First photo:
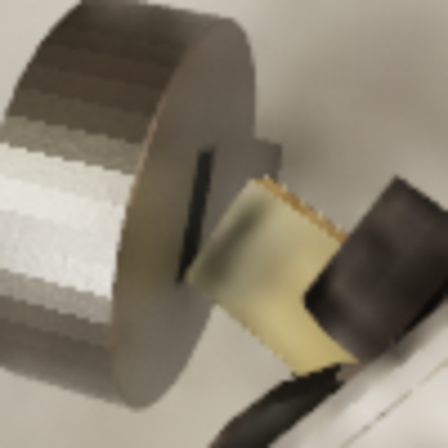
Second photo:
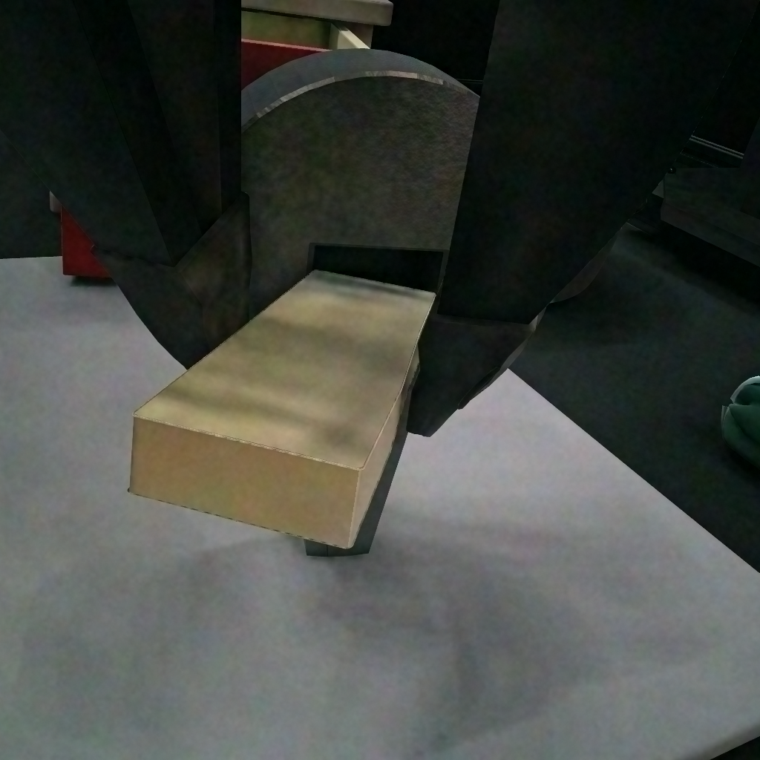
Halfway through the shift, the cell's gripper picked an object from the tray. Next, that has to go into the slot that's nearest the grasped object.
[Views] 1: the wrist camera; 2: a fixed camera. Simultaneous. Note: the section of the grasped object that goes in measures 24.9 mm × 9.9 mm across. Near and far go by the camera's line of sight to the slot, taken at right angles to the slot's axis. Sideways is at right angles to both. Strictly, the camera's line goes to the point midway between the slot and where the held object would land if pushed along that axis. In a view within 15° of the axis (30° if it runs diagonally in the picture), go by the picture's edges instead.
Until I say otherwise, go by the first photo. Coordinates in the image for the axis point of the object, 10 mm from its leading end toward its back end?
[264, 256]
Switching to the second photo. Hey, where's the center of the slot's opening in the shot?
[376, 274]
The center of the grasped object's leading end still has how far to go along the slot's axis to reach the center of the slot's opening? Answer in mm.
5 mm
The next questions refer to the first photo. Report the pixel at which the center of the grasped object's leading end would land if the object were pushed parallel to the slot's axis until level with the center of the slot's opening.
[201, 219]
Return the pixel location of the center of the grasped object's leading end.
[225, 225]
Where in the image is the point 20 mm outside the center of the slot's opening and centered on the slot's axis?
[295, 239]
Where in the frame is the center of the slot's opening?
[196, 215]
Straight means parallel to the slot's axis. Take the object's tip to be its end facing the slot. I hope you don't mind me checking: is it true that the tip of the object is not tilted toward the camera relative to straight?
Yes
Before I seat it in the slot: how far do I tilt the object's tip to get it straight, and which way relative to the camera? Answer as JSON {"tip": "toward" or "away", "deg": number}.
{"tip": "toward", "deg": 2.4}
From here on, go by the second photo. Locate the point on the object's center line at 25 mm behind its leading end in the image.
[343, 341]
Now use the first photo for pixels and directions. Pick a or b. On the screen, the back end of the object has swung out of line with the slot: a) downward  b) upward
a
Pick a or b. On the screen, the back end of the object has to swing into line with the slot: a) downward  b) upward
b
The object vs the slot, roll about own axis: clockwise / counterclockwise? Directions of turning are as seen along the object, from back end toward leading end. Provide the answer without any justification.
clockwise
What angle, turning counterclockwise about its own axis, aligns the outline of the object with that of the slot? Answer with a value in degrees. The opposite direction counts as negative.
1.5
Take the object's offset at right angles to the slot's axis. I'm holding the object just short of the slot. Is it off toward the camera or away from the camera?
It's off away from the camera.
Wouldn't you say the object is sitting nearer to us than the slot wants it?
No
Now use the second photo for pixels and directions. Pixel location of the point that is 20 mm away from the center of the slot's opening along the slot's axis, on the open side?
[398, 318]
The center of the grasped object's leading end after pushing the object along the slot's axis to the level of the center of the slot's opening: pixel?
[366, 294]
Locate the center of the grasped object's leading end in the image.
[371, 304]
